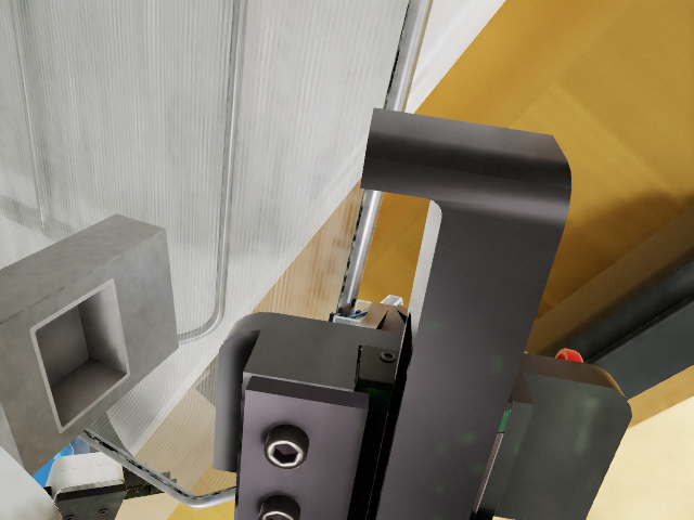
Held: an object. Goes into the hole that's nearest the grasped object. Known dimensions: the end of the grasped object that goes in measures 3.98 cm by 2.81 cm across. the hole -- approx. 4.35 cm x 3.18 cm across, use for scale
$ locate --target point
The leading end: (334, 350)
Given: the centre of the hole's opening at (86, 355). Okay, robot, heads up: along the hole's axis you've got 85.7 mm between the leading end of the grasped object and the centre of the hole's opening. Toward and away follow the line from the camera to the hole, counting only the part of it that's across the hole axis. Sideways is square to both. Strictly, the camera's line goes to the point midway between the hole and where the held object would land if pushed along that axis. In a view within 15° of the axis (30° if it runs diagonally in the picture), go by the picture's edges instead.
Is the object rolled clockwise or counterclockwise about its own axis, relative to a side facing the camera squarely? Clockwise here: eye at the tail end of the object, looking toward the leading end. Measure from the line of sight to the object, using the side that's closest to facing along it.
counterclockwise
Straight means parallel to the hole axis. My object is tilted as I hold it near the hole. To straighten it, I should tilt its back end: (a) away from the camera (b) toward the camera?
b
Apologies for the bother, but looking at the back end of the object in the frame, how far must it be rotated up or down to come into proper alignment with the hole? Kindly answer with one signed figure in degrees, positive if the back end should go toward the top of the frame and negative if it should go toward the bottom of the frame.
-3°
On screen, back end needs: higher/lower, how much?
Lower, 3°
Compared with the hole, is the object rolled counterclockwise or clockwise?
clockwise
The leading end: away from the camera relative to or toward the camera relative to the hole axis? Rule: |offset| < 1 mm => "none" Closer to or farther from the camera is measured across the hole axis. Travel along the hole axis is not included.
away
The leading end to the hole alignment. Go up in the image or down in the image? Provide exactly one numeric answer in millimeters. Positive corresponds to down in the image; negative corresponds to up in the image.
30.2
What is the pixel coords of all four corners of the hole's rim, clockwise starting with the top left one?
(34, 331), (111, 283), (127, 373), (61, 428)
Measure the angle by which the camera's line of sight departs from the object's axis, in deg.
77°
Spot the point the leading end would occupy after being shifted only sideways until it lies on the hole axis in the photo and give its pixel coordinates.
(298, 442)
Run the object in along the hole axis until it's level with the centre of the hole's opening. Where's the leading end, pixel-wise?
(127, 280)
